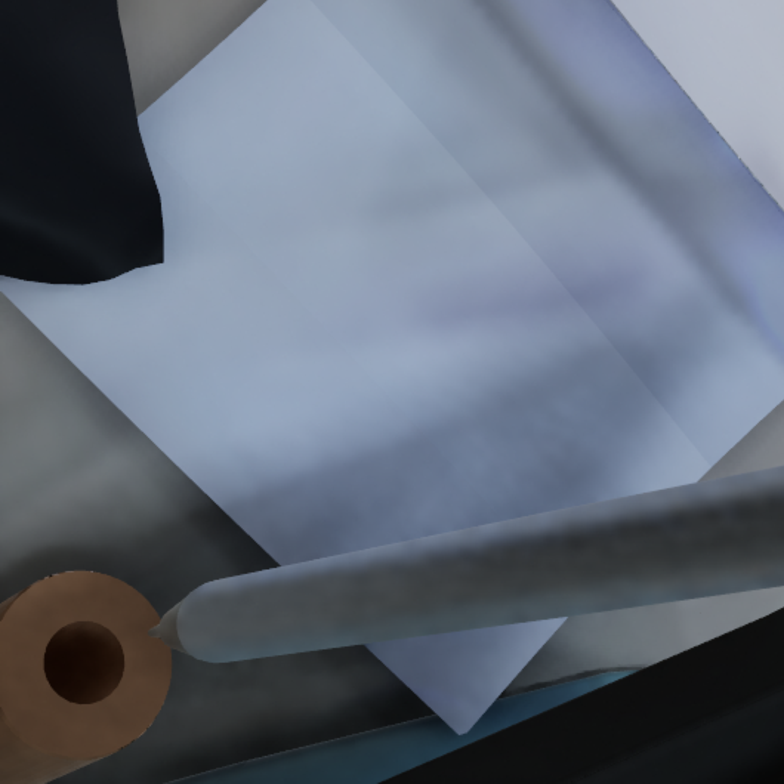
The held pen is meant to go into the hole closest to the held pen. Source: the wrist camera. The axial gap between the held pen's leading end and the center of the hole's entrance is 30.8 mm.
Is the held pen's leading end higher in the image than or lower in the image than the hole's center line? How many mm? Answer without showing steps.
lower, 0.5 mm
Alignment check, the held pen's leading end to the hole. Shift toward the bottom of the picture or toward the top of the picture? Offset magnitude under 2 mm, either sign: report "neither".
neither
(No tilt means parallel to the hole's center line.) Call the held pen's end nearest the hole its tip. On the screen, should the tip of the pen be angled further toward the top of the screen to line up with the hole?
No
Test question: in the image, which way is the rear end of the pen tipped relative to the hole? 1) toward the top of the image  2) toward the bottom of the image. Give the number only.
2
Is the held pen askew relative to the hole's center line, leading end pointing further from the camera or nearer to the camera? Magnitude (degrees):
nearer, 1 degree
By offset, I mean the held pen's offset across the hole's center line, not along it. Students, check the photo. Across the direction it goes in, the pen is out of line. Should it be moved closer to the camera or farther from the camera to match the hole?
Farther
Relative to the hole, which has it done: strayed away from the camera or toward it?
toward
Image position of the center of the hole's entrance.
(84, 662)
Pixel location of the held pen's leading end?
(150, 632)
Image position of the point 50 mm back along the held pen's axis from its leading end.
(460, 581)
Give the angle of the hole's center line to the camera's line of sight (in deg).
27 degrees
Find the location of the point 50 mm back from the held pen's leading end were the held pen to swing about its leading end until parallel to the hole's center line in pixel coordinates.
(414, 496)
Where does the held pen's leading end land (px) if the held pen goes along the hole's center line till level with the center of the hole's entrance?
(28, 696)
